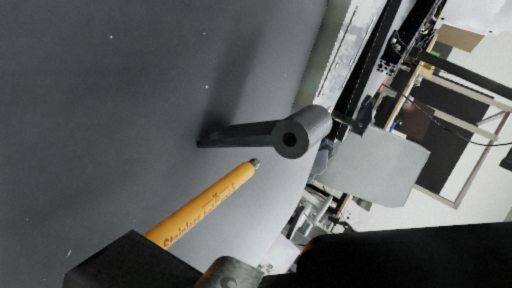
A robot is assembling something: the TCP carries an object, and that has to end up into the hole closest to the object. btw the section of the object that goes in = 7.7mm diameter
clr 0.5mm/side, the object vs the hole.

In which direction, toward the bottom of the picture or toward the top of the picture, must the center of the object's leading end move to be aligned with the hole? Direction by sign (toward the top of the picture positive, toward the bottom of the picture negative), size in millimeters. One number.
5.2
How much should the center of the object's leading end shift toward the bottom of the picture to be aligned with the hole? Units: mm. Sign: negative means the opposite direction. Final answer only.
-5.2
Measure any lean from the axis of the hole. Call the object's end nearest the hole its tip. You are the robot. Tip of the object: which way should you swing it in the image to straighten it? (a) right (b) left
a
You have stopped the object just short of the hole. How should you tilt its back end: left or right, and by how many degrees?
Left, 6.3°
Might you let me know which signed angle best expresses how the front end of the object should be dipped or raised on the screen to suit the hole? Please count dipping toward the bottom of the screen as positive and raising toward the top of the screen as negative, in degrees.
-3.4°
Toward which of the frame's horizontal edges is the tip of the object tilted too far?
Toward the bottom edge
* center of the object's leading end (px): (255, 162)
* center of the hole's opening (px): (289, 139)
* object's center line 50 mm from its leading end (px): (209, 199)
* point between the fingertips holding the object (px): (92, 275)
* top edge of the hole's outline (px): (289, 132)
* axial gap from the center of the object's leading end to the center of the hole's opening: 28.3 mm
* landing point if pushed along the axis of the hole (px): (278, 146)
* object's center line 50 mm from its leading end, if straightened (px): (197, 203)
